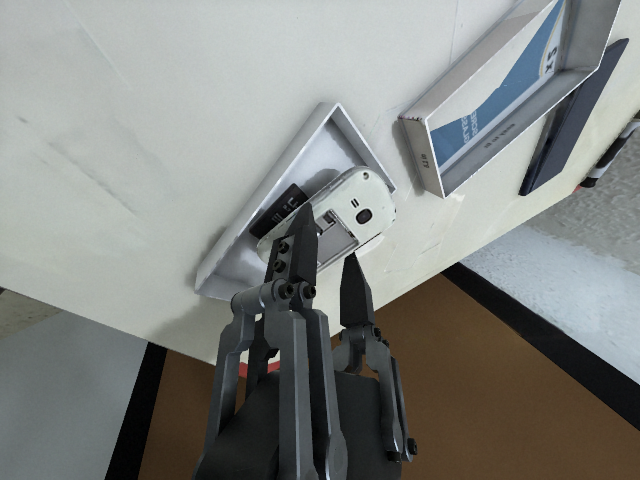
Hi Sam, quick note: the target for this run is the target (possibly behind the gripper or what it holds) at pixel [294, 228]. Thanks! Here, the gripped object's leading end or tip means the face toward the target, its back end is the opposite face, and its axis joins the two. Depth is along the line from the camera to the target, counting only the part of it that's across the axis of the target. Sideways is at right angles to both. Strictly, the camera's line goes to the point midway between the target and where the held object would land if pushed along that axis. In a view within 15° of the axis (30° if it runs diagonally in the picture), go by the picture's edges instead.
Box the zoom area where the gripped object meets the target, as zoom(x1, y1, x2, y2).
zoom(190, 100, 400, 310)
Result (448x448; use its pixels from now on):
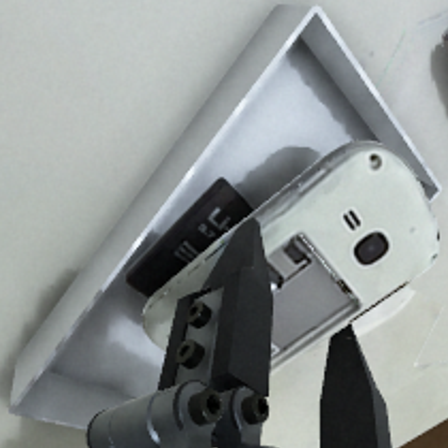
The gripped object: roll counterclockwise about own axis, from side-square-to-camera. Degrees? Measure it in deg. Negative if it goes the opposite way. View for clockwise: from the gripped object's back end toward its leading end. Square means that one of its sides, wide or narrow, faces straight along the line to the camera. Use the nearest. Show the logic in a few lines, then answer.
Across its leading end, its midline runs from (187, 347) to (408, 180)
Square to the camera, that would run from (167, 330) to (417, 208)
So it's rolled about 14° counterclockwise
So: 14
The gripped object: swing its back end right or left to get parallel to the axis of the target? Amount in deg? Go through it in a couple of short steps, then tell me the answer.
Leading end at (289, 270)
10 mm back along its center line: (297, 286)
If it were straight, that would be at (300, 284)
The difference has a component of 3.9 px left
At about 2.85 px/mm, that's 3.9 / 2.85 = 1.4 mm
Its back end leans asin(1.4 / 10) = 8° that way, so its leading end points right
So: Right, 8°
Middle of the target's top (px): (222, 273)
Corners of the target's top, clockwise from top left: (122, 284), (228, 180), (306, 263), (216, 344)
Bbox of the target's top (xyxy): [122, 180, 306, 344]
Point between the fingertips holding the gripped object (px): (297, 276)
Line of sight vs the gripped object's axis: 39°
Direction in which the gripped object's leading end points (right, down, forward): [-0.25, -0.62, 0.75]
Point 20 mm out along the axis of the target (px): (237, 301)
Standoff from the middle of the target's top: 18.1 mm
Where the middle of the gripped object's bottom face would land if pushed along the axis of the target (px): (271, 248)
